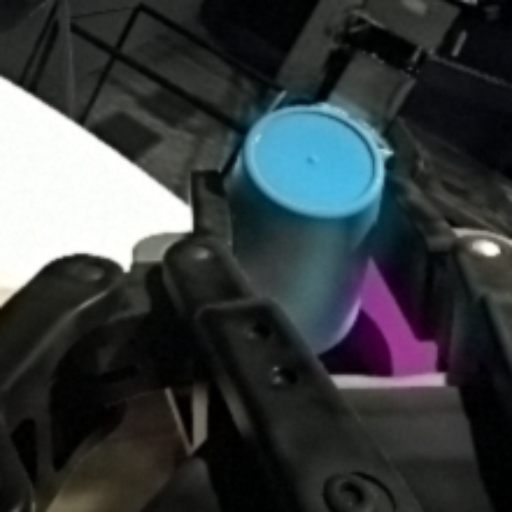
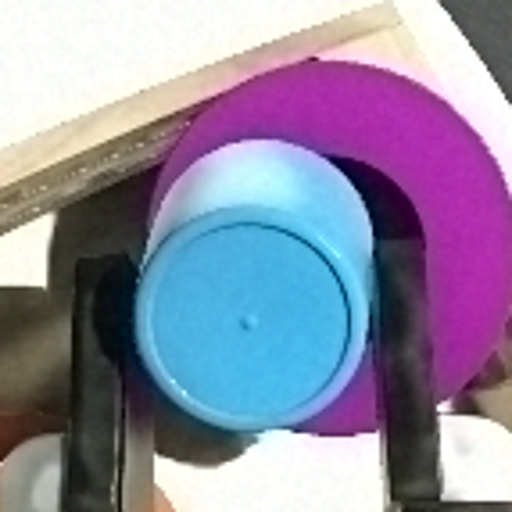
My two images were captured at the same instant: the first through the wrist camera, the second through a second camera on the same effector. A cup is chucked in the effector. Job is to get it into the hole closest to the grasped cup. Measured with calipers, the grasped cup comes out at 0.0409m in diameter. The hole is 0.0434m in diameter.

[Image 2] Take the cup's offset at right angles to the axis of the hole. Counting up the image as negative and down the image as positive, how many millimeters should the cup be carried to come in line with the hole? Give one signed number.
+5 mm
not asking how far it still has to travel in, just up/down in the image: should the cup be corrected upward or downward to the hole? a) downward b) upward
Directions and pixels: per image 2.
a
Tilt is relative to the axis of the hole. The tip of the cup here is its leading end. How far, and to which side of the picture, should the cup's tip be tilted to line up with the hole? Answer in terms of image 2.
9° to the right
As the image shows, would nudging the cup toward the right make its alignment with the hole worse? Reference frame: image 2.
No
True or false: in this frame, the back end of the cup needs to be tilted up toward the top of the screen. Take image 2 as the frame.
True
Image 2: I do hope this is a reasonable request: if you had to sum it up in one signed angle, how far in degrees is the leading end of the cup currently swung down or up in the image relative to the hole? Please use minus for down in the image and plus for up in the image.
+3°
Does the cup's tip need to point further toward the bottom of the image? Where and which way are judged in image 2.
Yes
